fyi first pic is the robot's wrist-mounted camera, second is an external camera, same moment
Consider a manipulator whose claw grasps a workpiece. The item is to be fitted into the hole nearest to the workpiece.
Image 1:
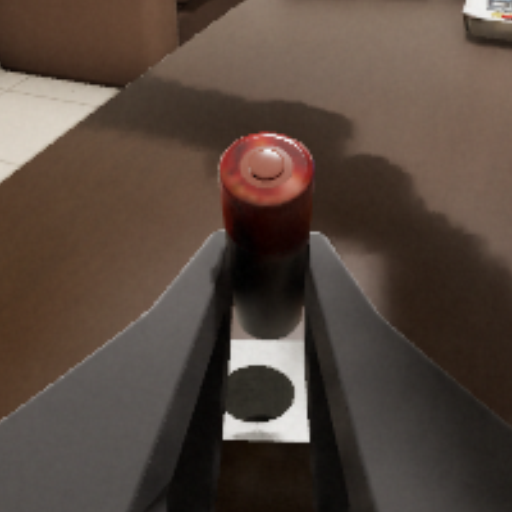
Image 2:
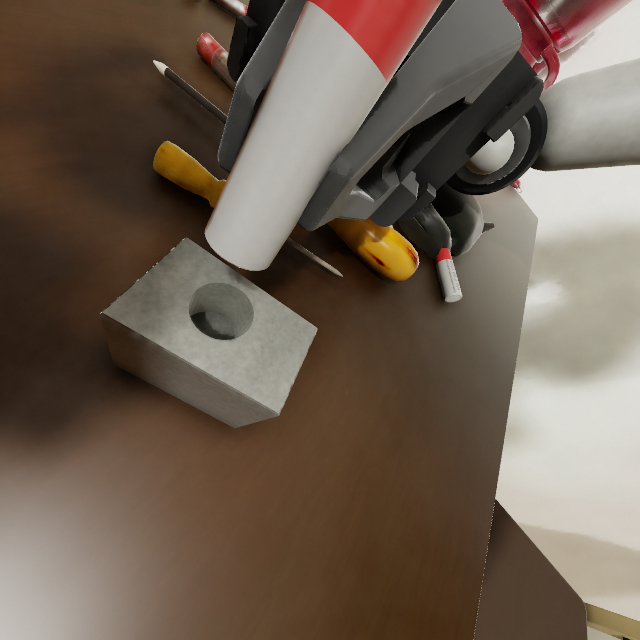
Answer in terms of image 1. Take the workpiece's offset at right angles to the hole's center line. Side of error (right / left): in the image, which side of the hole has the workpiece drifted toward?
Right
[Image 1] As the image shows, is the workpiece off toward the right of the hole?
Yes
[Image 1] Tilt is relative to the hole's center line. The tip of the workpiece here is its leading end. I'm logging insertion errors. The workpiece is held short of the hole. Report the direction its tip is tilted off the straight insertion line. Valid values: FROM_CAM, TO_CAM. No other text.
FROM_CAM
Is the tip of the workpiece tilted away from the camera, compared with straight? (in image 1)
Yes
